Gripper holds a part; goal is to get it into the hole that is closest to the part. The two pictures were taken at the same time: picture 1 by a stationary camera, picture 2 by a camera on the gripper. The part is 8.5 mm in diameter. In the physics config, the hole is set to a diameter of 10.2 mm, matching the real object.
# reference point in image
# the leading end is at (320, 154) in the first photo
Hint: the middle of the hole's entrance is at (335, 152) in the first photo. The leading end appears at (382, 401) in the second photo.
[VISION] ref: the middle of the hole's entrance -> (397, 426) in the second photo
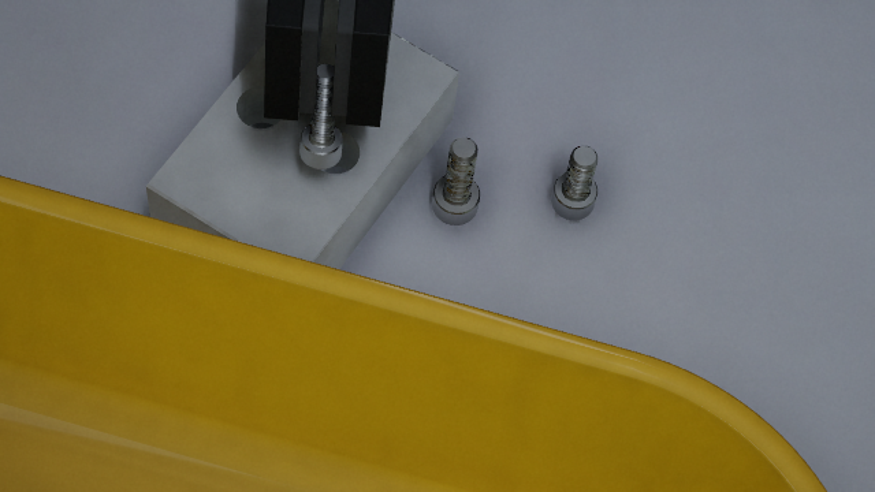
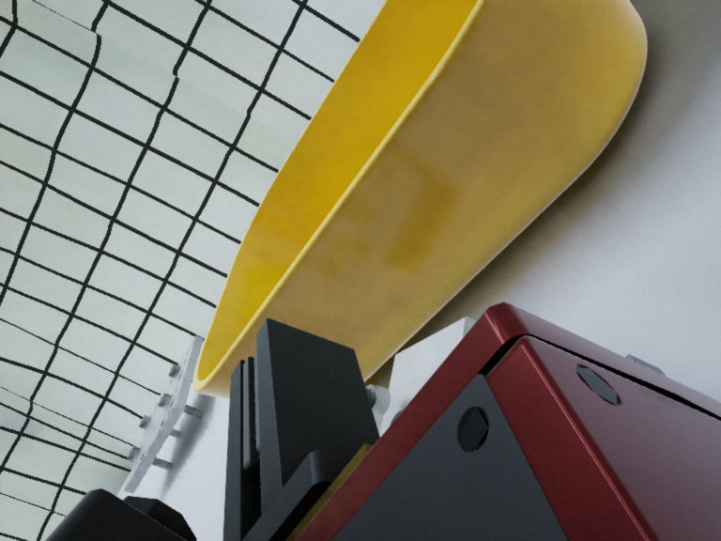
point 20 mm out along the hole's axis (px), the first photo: (337, 103)
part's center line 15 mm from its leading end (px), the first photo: (323, 107)
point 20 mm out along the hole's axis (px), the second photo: (341, 402)
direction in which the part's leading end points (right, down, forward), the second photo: [0.83, 0.35, 0.44]
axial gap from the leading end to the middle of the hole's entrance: 7 mm
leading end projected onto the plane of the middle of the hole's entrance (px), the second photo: (401, 410)
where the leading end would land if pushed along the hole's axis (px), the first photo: (320, 170)
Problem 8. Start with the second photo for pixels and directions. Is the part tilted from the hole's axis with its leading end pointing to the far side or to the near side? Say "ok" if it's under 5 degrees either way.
far side
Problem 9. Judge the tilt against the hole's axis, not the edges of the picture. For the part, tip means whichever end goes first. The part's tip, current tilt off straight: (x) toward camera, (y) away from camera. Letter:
y
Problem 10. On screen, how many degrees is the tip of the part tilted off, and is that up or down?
6.0°, up
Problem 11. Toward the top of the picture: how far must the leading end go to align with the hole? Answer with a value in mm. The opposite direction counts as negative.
-5
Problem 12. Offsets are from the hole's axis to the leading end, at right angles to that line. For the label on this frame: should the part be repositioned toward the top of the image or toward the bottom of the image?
Bottom
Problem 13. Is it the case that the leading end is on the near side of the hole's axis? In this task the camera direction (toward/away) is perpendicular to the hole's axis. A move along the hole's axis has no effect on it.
no
